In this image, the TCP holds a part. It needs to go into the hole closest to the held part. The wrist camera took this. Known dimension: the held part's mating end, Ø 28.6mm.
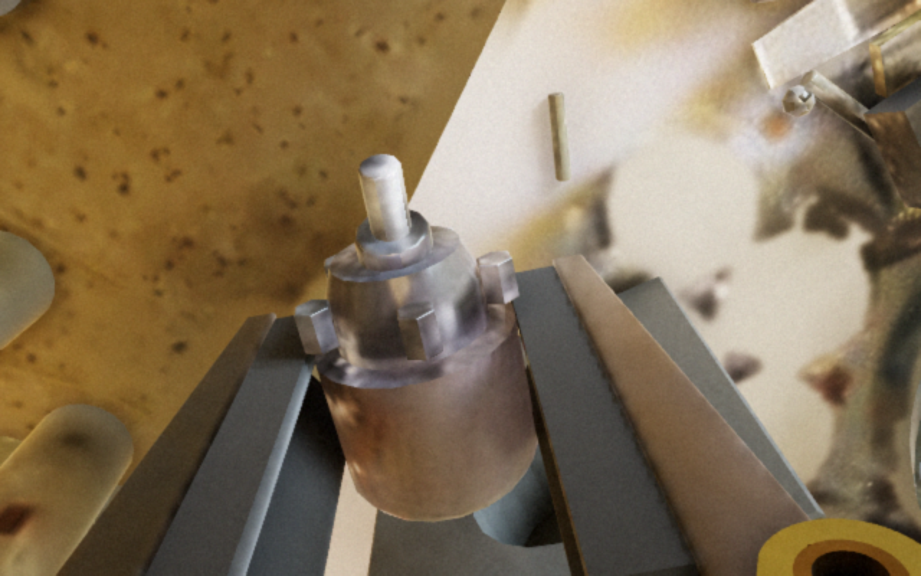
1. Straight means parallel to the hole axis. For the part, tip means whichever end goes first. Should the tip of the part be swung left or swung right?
It should be swung right.
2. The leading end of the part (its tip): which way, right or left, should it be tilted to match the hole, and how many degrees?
Right, 14°
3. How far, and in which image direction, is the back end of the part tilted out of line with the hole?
14° to the right
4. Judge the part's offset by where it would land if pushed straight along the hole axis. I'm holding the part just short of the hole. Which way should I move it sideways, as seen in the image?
Right.
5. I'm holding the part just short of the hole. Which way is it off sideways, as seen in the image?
Left.
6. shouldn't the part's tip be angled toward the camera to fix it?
yes
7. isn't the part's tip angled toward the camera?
no
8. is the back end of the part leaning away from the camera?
no
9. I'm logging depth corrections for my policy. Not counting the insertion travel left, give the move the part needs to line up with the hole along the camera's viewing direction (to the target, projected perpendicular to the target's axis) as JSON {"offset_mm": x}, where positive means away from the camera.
{"offset_mm": 8.7}
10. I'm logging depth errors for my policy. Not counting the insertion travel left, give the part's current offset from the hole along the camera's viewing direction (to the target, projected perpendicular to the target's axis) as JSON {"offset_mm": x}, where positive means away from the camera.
{"offset_mm": -8.7}
